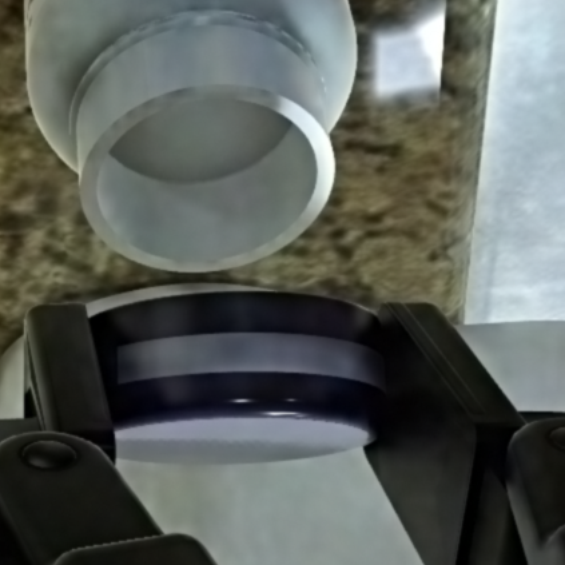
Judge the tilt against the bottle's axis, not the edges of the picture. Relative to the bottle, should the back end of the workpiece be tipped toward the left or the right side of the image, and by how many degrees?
Toward the right side, 5.7 degrees
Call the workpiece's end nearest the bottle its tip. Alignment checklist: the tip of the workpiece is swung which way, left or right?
right
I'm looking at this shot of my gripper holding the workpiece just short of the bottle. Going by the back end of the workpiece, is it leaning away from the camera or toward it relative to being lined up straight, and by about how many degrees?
Away from the camera, 25.8°
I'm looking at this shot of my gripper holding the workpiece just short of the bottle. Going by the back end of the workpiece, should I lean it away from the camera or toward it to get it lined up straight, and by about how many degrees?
Toward the camera, 25.8°
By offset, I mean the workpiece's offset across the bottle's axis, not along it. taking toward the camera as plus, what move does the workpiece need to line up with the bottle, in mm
+1.9 mm
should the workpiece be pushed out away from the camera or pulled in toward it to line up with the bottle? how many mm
pulled in toward the camera, 1.9 mm
